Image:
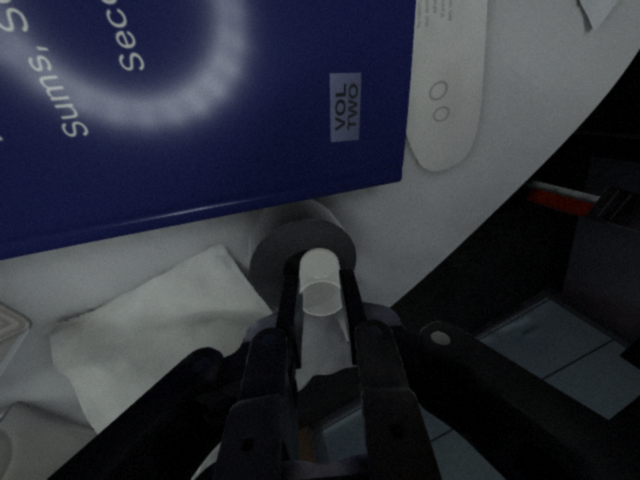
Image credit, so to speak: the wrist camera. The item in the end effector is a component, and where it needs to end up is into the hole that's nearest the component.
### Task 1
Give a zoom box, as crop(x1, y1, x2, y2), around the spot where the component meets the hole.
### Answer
crop(270, 200, 380, 310)
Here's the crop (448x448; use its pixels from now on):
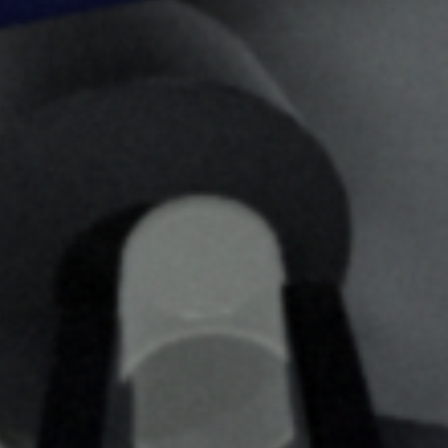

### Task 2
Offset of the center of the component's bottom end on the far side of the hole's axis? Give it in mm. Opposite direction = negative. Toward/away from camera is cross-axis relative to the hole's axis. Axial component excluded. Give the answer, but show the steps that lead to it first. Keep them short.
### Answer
Leading end at (201, 258), hole at (146, 282)
Gap along the axis ≈ 5.4 mm
Pushed straight in, it lands at (191, 238)
Its miss has a component of 23.8 px towards the camera
Scale that way ≈ 5.32 px/mm
Offset = 23.8 / 5.32 = 4.5 mm
Answer: -4.5

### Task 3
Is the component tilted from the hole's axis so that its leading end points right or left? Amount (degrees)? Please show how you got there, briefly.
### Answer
Leading end at (201, 258)
20 mm back along its center line: (206, 352)
If it were straight, that would be at (240, 347)
The difference has a component of 33.7 px left
At about 7.9 px/mm, that's 33.7 / 7.9 = 4.3 mm
Its rear end leans asin(4.3 / 20) = 12° that way, so its leading end points right
Answer: right, 12°

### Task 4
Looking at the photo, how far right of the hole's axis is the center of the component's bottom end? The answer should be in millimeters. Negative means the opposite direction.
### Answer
8.8
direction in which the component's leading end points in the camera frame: [-0.04, -0.51, 0.86]
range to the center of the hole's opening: 14.6 cm
